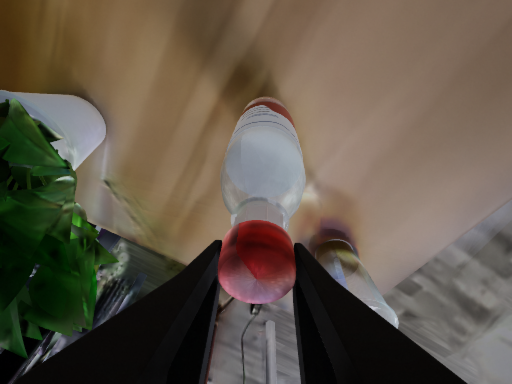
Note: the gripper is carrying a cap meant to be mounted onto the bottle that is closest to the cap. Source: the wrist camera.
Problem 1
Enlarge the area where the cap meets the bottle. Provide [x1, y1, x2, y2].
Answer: [180, 160, 310, 290]
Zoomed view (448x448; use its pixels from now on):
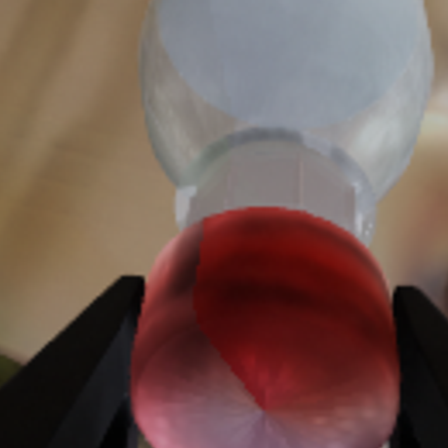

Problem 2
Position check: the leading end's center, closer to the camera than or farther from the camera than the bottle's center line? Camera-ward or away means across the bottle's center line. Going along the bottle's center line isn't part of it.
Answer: closer

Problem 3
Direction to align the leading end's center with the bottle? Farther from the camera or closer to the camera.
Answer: farther

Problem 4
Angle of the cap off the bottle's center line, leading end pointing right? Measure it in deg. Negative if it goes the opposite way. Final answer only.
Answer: -1
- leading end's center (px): (268, 307)
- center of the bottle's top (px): (270, 276)
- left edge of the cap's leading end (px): (143, 301)
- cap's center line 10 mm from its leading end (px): (266, 364)
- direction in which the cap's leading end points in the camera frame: [0.03, -0.50, 0.87]
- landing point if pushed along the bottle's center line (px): (271, 250)
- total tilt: 1 degree
